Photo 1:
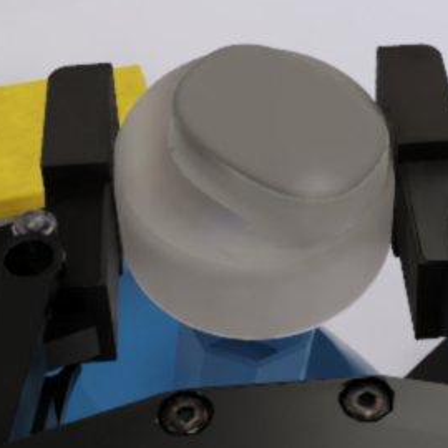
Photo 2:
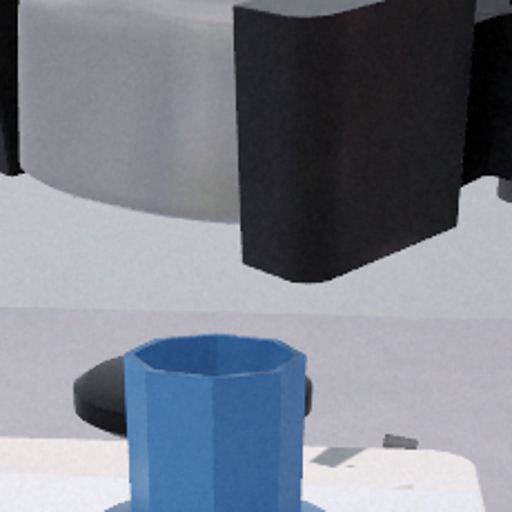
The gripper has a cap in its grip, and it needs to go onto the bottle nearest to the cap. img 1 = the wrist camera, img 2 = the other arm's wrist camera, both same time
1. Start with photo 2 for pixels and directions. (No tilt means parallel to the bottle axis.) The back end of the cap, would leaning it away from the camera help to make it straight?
Yes
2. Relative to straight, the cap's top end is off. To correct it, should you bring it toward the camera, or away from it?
away
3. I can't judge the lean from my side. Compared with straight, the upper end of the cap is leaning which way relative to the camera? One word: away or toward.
toward
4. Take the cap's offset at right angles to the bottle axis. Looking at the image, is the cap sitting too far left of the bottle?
Yes
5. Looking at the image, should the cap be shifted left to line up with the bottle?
No
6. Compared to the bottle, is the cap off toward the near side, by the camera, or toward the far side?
Toward the near side, 1.6 mm.
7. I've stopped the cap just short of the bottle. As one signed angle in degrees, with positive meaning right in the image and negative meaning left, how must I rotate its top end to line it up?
-5°
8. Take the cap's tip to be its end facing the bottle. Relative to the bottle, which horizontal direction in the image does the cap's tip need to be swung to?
Right
